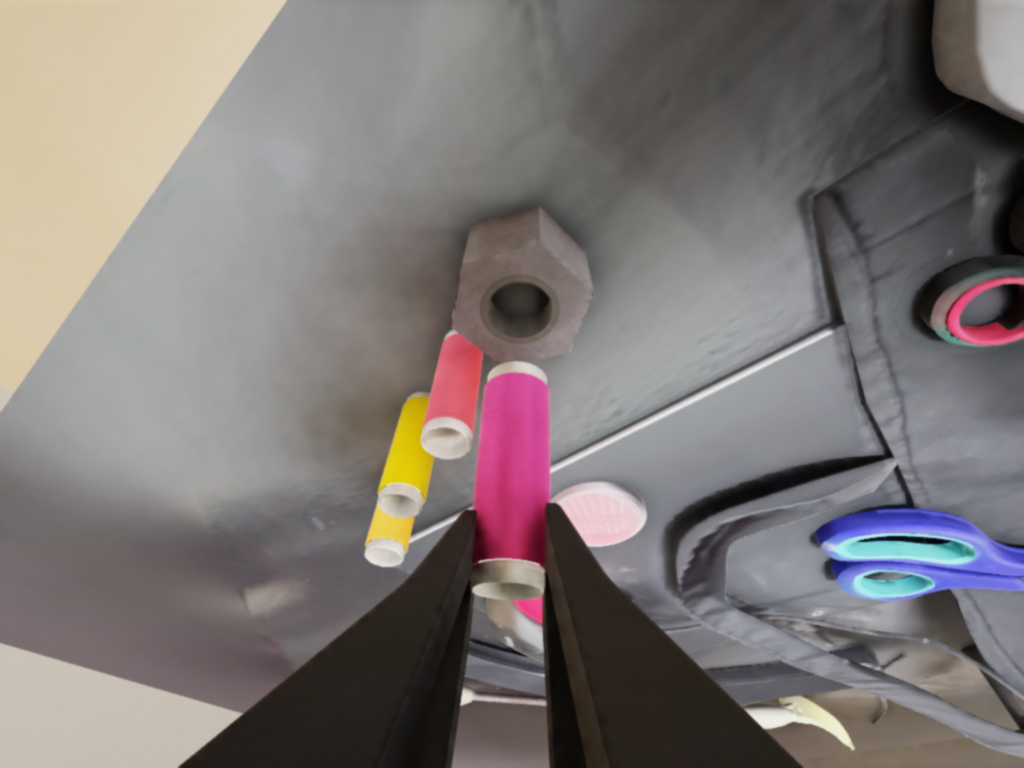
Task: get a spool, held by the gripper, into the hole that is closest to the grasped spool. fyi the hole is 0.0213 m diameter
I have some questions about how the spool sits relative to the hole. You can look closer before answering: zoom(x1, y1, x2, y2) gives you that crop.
zoom(330, 200, 790, 660)
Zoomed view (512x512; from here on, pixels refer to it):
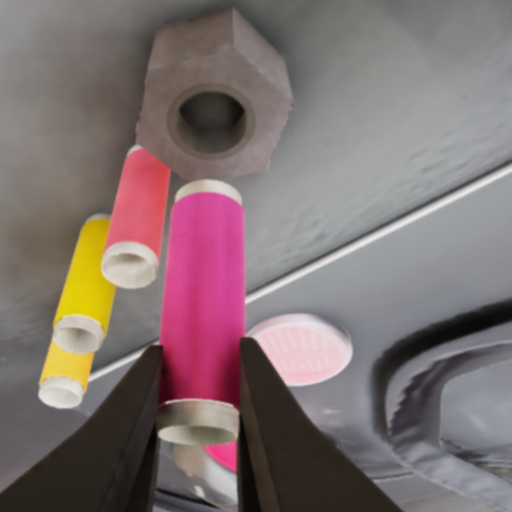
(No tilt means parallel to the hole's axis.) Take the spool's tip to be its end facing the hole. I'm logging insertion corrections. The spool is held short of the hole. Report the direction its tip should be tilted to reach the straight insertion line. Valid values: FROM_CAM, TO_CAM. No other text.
FROM_CAM
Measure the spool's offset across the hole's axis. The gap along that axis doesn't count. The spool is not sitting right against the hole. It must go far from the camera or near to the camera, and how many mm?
Near to the camera, by 4 mm.
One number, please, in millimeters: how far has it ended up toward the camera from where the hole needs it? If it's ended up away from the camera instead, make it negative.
-4 mm
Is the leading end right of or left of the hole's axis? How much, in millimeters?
0 mm
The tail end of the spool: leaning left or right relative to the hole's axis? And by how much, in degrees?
Left, 0.7°
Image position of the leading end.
(208, 199)
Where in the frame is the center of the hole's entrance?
(211, 123)
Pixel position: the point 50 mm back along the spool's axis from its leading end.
(199, 397)
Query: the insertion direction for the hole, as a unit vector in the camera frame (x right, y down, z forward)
[0.03, -0.64, 0.76]
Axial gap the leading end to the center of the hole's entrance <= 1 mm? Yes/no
No
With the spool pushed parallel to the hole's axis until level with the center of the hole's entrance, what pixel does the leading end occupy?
(210, 136)
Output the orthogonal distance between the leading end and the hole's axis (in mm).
4 mm
